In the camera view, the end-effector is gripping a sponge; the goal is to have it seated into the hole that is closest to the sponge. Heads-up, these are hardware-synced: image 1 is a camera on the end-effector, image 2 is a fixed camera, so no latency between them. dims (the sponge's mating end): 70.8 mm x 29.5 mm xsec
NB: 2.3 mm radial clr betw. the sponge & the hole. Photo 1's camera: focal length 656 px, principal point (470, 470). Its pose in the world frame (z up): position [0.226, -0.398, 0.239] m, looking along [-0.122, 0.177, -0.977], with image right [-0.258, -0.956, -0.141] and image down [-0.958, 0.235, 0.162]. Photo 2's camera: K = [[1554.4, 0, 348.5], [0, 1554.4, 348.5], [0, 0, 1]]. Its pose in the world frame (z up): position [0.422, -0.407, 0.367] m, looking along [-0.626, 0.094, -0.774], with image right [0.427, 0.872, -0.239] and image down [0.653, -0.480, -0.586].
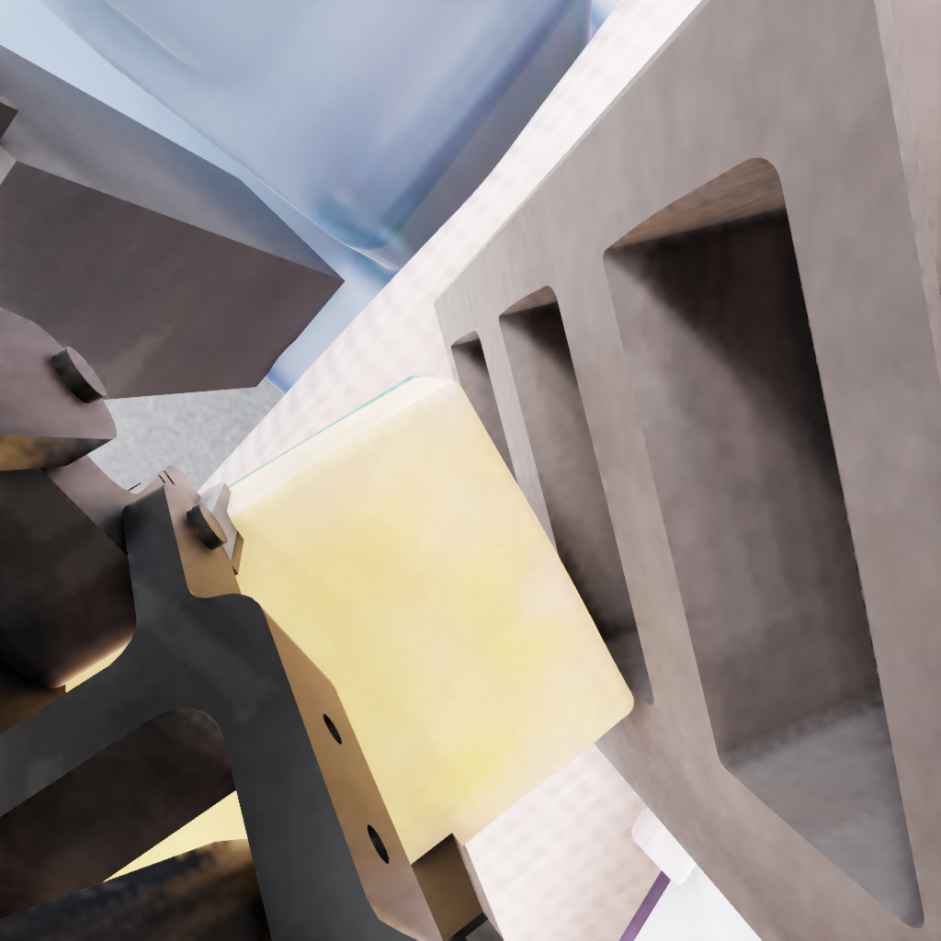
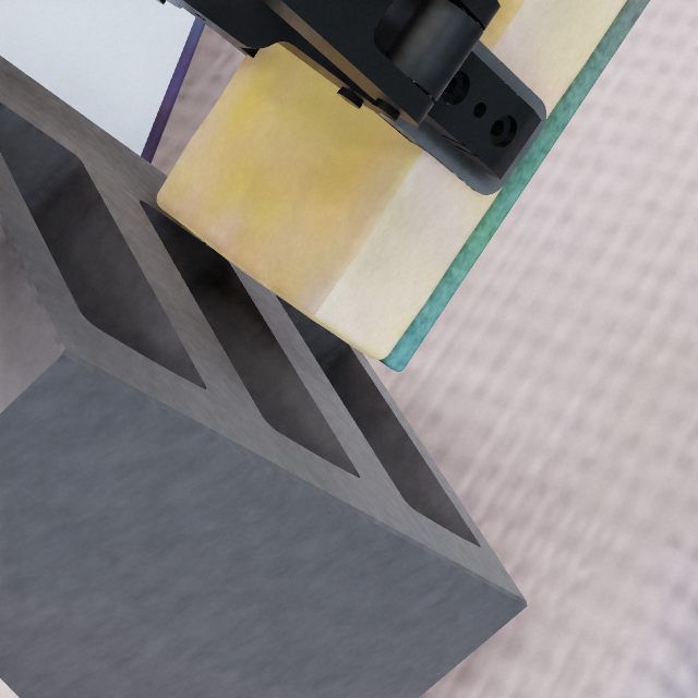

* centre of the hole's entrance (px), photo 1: (569, 494)
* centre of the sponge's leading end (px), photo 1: (528, 534)
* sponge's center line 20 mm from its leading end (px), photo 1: (438, 595)
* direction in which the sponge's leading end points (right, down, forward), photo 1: [0.82, -0.53, 0.20]
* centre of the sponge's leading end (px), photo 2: (267, 285)
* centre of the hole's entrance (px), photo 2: (245, 333)
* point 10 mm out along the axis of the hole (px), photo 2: (278, 302)
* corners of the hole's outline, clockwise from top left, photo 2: (134, 194), (227, 258), (363, 481), (268, 426)
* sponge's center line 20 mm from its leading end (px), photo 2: (318, 207)
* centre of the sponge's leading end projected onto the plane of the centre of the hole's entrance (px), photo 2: (233, 317)
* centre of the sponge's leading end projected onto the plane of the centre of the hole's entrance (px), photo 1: (578, 518)
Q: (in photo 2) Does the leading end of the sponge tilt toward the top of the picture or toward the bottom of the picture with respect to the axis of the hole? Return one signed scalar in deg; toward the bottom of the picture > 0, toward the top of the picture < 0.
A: +13
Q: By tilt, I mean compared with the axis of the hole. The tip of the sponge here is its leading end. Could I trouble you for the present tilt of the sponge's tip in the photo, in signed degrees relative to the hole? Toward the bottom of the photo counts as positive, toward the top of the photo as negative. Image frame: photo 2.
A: +13°
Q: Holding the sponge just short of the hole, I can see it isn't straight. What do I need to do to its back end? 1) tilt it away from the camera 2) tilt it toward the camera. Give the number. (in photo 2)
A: 2
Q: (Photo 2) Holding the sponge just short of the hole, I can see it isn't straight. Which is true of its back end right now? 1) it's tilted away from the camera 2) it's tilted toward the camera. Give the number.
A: 1
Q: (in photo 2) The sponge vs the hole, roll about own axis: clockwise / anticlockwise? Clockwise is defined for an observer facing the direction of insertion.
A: clockwise
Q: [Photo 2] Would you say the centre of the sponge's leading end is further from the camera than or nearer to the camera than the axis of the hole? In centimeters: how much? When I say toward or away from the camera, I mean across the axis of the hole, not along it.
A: 0.2 cm further
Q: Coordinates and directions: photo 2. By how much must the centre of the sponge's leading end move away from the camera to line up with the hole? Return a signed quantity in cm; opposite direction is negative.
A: -0.2
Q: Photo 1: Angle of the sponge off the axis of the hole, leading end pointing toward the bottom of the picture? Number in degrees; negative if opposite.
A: -16
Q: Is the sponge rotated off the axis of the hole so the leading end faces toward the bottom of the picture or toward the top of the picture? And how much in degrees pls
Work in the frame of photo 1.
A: 16 degrees up
